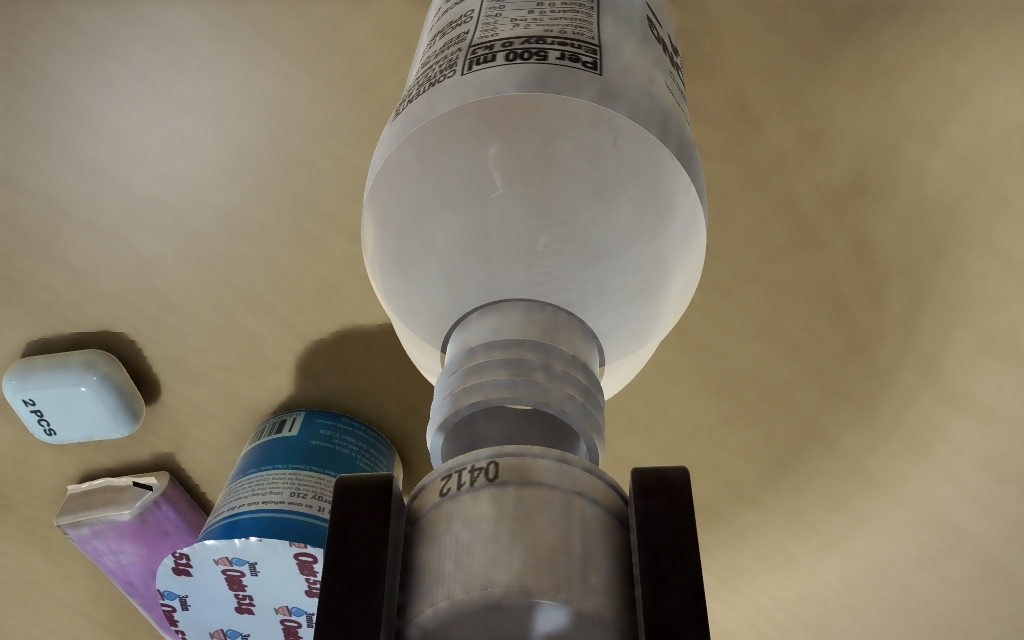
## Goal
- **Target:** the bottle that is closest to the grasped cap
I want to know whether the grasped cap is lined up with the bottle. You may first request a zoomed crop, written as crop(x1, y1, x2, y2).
crop(350, 260, 730, 640)
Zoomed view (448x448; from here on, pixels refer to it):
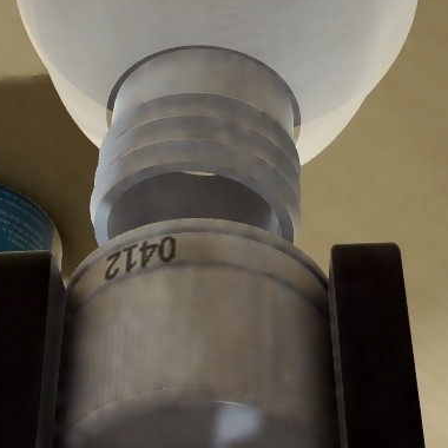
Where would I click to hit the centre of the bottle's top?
(193, 233)
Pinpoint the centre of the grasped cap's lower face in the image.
(199, 320)
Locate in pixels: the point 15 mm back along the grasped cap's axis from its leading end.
(197, 427)
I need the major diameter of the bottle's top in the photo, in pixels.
200 px
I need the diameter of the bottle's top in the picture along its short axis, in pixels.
136 px
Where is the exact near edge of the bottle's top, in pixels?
(199, 161)
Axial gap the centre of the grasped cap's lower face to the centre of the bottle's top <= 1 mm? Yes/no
no
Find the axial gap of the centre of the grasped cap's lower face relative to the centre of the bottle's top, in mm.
13 mm
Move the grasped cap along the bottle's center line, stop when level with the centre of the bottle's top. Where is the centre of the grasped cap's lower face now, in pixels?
(205, 235)
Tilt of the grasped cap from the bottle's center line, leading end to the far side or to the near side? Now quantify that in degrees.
far side, 5°
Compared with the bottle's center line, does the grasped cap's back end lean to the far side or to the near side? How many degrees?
near side, 5°
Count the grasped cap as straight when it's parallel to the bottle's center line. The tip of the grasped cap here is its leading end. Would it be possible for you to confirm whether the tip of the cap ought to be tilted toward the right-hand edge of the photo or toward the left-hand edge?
It ought to be tilted toward the right-hand edge.
